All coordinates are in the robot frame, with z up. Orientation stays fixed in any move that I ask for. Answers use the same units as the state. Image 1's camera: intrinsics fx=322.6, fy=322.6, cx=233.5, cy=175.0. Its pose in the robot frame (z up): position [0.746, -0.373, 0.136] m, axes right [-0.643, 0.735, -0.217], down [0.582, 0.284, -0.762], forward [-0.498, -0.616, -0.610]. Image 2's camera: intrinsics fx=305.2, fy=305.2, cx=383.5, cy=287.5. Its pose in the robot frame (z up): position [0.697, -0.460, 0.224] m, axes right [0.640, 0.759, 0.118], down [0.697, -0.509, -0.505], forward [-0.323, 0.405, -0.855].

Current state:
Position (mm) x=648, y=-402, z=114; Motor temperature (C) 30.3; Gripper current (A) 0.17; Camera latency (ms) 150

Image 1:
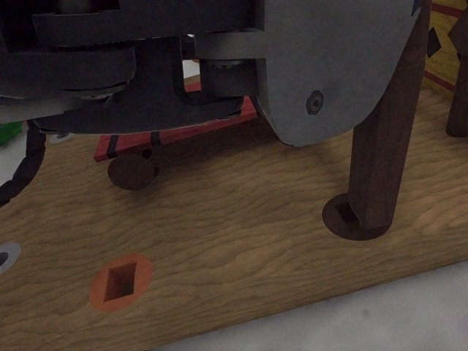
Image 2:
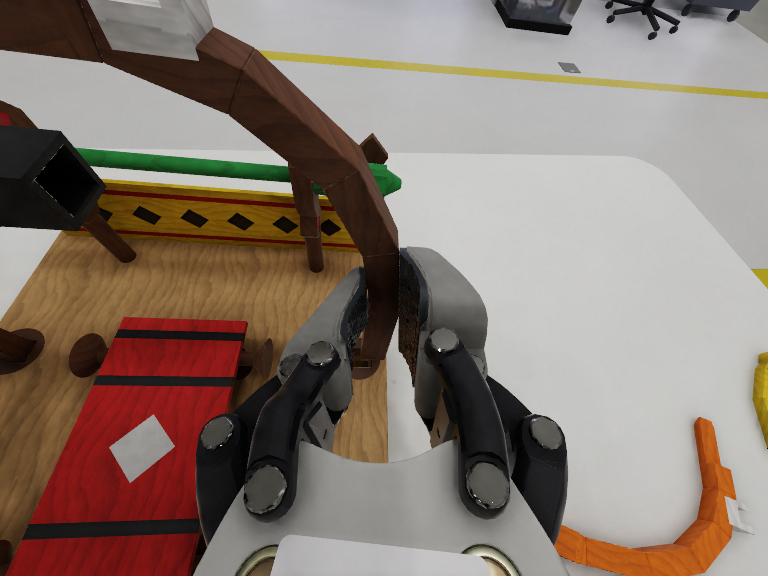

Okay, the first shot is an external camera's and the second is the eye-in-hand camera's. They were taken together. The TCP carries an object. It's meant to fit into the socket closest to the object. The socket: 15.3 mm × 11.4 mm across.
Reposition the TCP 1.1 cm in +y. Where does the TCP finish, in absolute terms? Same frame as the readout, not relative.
x=648, y=-391, z=114
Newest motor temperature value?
30.3 C
